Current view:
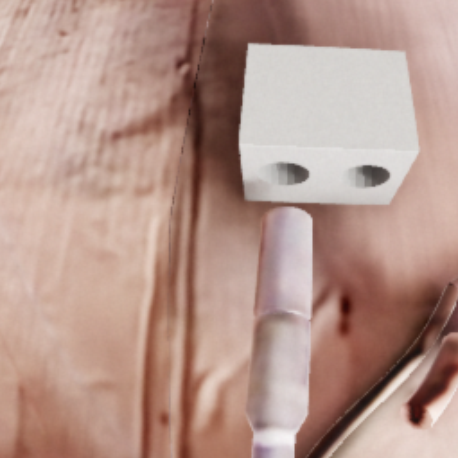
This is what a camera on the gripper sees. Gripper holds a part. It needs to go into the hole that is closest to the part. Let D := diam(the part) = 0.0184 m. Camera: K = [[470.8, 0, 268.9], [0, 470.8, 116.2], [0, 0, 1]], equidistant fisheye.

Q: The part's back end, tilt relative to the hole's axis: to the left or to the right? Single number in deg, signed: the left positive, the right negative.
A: 0.8
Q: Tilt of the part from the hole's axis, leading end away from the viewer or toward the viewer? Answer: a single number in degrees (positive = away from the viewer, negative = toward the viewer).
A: 11.3
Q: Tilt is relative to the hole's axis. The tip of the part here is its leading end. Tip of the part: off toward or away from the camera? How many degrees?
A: Away, 11.3°
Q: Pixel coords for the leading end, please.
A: (287, 219)
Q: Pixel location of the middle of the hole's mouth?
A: (283, 174)
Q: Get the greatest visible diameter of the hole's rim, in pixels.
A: 53 px
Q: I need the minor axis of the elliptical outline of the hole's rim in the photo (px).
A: 23 px
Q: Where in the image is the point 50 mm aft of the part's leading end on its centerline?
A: (279, 353)
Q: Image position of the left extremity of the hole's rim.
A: (256, 173)
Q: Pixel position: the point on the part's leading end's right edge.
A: (312, 220)
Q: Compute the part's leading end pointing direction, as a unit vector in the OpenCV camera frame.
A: [0.06, -0.71, 0.70]
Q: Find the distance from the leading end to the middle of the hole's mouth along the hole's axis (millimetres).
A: 16.0 mm
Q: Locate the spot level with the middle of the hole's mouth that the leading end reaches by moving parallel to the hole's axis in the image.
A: (288, 179)
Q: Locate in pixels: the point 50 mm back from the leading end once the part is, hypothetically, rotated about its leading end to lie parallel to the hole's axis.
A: (281, 358)
